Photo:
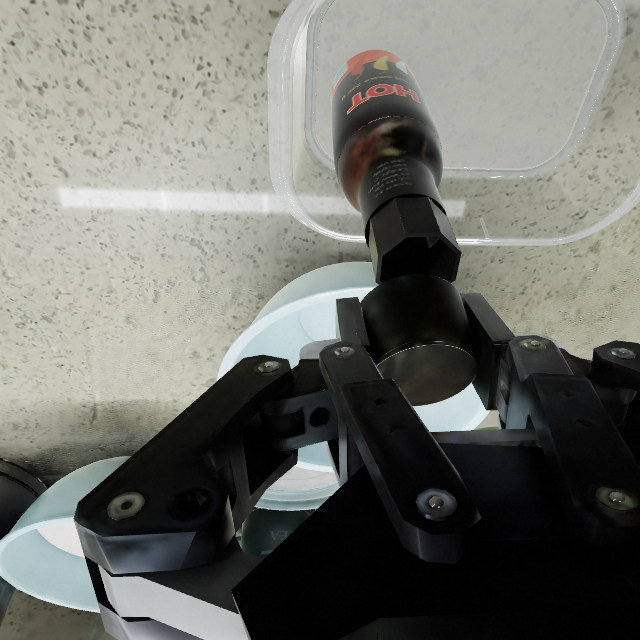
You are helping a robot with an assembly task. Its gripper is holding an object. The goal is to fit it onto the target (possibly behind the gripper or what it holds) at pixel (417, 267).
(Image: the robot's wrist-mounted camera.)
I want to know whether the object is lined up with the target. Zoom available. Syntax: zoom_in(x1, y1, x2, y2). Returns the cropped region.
zoom_in(270, 200, 490, 420)
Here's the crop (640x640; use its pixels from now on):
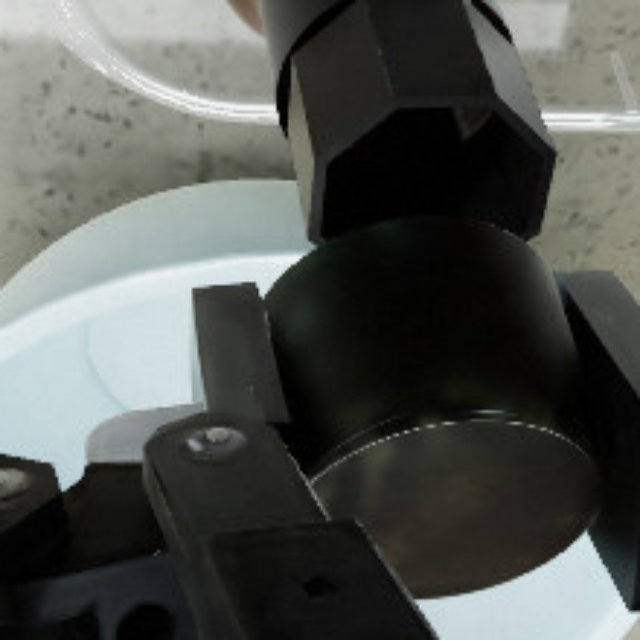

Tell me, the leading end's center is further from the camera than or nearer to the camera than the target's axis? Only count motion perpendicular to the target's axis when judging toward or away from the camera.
further

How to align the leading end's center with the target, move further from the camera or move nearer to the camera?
nearer
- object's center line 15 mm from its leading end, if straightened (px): [424, 421]
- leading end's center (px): [401, 324]
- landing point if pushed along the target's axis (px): [385, 258]

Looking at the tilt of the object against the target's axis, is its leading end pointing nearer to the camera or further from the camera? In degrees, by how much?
nearer, 6 deg

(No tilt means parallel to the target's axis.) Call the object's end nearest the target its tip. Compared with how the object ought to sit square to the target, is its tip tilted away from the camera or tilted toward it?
Toward it
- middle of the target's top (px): [429, 197]
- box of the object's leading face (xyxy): [249, 212, 556, 421]
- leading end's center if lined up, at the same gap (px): [448, 263]
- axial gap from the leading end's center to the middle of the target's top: 11.6 mm
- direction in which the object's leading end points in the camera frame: [-0.05, -0.75, 0.66]
